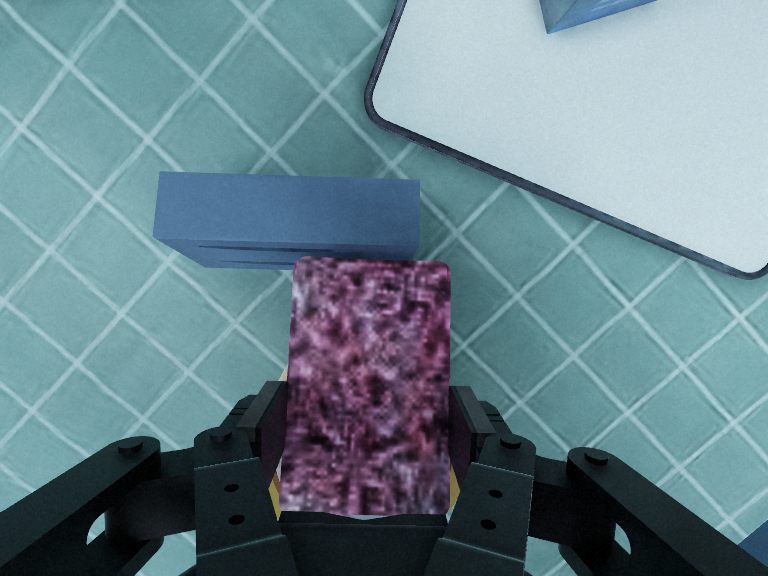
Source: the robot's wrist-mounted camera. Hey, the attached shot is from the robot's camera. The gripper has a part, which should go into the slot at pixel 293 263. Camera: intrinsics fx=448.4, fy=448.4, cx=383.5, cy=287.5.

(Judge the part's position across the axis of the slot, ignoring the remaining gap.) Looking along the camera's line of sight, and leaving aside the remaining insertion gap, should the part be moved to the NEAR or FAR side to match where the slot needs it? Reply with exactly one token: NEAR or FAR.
FAR
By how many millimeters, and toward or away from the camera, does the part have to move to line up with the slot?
22.7 mm away from the camera.
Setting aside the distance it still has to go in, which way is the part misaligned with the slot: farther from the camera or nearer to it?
Nearer
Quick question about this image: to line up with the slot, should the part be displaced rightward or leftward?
It should be displaced leftward.
